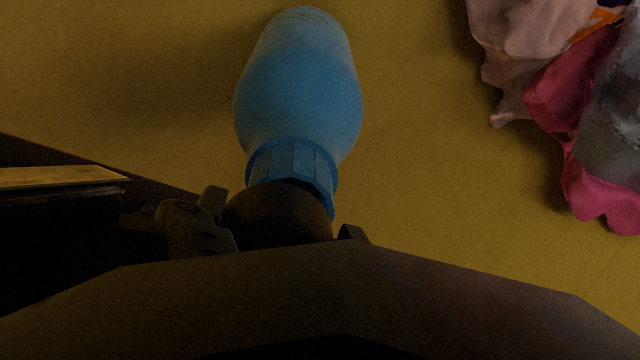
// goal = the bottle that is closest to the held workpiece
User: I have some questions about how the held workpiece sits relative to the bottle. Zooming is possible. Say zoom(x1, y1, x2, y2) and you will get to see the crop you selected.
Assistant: zoom(160, 120, 380, 340)
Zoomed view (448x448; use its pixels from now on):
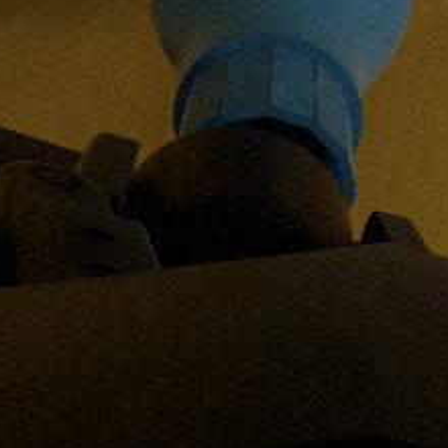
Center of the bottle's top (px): x=262, y=188
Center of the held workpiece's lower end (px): x=233, y=235
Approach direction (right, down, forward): [-0.02, -0.46, 0.89]
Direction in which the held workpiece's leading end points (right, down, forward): [-0.03, -0.36, 0.93]
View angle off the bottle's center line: 31 deg
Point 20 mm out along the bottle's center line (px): x=257, y=255
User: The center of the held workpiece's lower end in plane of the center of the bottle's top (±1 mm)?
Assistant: No
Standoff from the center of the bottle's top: 15.4 mm
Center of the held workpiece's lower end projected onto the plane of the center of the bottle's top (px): x=238, y=185
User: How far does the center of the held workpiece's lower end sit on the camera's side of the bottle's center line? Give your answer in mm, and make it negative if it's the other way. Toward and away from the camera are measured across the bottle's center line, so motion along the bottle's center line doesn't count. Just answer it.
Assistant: 0.2
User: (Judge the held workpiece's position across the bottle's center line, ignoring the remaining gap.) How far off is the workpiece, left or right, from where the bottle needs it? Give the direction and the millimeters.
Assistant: 4.1 mm left
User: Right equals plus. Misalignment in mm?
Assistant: -4.1 mm
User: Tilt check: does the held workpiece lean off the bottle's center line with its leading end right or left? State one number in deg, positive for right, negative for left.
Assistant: 0
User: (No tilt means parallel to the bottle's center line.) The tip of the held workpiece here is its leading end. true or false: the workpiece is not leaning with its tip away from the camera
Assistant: false
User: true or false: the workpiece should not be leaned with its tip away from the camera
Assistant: true
